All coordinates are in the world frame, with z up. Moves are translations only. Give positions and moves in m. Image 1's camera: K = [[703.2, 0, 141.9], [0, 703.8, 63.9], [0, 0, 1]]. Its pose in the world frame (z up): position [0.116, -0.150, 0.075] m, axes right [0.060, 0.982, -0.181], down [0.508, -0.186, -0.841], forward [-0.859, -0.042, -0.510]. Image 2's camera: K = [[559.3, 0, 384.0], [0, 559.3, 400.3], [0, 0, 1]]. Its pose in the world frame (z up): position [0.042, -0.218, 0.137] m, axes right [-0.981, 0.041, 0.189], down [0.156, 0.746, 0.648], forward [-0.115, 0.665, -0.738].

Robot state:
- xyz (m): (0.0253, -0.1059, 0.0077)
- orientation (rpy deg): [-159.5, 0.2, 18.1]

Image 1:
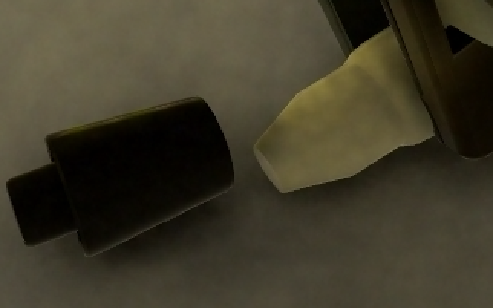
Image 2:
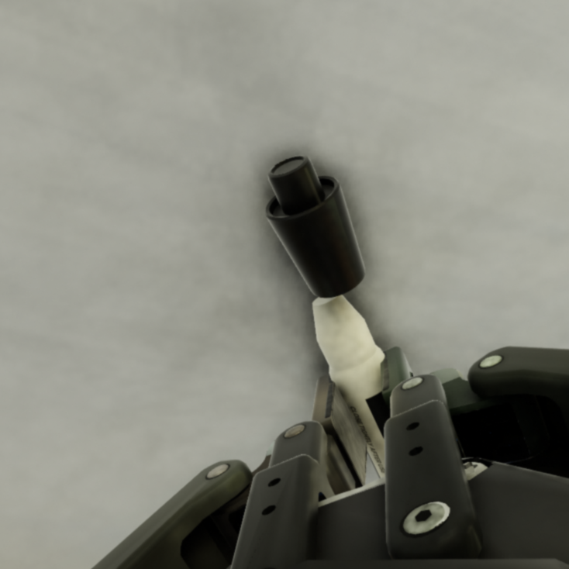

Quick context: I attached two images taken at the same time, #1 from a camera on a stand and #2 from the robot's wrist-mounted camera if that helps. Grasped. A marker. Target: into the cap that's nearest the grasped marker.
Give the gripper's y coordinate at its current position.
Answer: -0.1059
